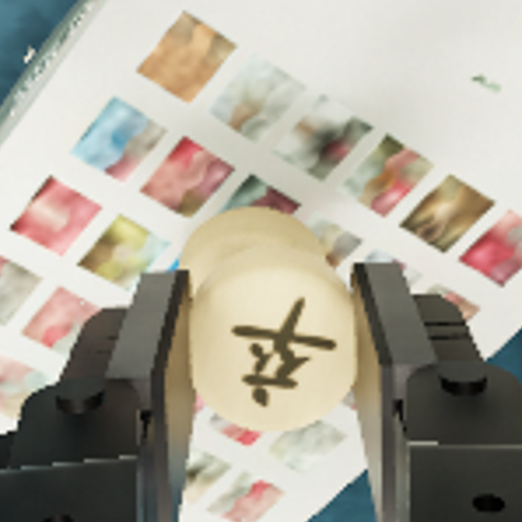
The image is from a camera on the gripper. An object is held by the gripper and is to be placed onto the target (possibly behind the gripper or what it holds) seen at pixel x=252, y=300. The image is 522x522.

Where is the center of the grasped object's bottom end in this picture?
(272, 324)
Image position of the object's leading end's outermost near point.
(274, 242)
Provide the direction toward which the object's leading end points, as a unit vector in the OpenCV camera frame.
[-0.04, -0.13, 0.99]
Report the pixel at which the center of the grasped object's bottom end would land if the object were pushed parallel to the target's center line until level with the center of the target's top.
(273, 260)
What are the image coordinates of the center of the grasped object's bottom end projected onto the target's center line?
(250, 365)
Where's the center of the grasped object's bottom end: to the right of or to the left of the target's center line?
Right
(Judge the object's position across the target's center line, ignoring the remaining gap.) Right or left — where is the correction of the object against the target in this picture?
Left
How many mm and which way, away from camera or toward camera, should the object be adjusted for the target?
8 mm away from the camera.
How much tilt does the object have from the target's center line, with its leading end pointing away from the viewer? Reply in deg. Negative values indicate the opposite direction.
20
